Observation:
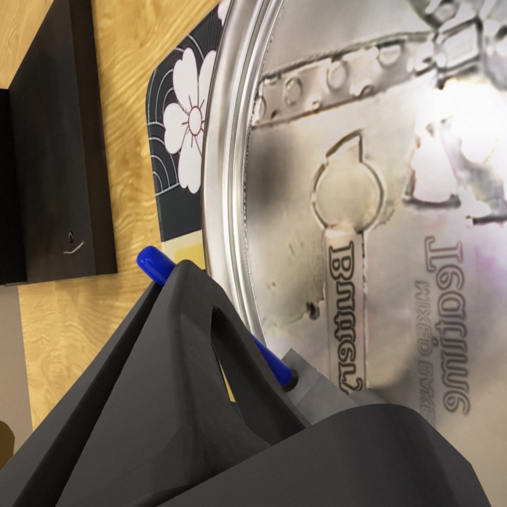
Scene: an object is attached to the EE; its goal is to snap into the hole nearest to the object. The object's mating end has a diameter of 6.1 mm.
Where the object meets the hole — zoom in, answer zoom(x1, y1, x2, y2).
zoom(230, 330, 330, 430)
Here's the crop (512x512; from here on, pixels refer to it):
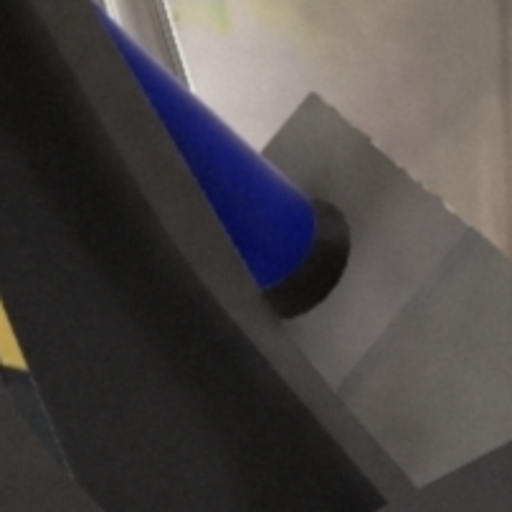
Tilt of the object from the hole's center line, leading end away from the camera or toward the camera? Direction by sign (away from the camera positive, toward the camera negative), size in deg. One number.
-4
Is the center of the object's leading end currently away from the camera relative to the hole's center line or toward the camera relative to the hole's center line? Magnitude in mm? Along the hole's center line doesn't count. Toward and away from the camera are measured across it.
Away, 0.3 mm
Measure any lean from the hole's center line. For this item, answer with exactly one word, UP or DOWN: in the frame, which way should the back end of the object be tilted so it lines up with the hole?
DOWN
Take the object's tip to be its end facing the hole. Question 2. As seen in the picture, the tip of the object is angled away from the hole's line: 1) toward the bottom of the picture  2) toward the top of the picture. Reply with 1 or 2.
1
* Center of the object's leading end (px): (273, 241)
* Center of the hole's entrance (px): (295, 258)
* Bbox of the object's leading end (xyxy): [227, 191, 319, 293]
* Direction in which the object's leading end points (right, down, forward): [0.60, 0.62, 0.51]
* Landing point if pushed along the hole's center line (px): (291, 256)
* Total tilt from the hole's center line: 5°
